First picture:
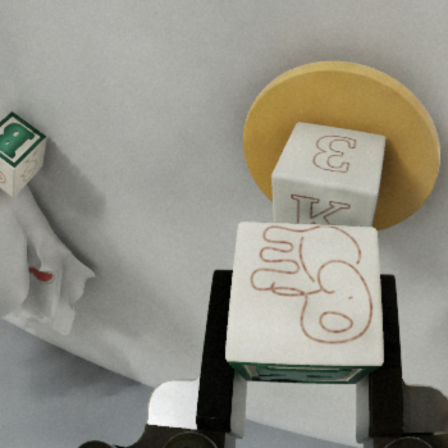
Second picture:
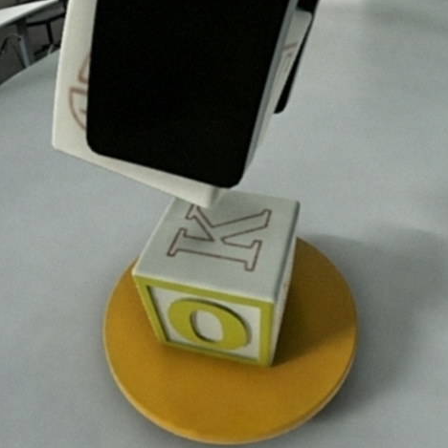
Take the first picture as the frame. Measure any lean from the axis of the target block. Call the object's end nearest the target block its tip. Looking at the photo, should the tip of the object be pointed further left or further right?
It should be pointed further right.
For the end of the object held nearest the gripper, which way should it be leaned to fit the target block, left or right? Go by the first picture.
left
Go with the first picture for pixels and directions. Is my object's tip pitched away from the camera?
No.
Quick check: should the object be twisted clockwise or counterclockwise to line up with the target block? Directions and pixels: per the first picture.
counterclockwise
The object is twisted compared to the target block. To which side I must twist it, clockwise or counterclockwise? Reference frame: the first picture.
Counterclockwise
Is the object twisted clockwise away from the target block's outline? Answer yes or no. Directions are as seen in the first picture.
Yes
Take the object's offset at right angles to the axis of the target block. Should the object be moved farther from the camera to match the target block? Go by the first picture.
Yes
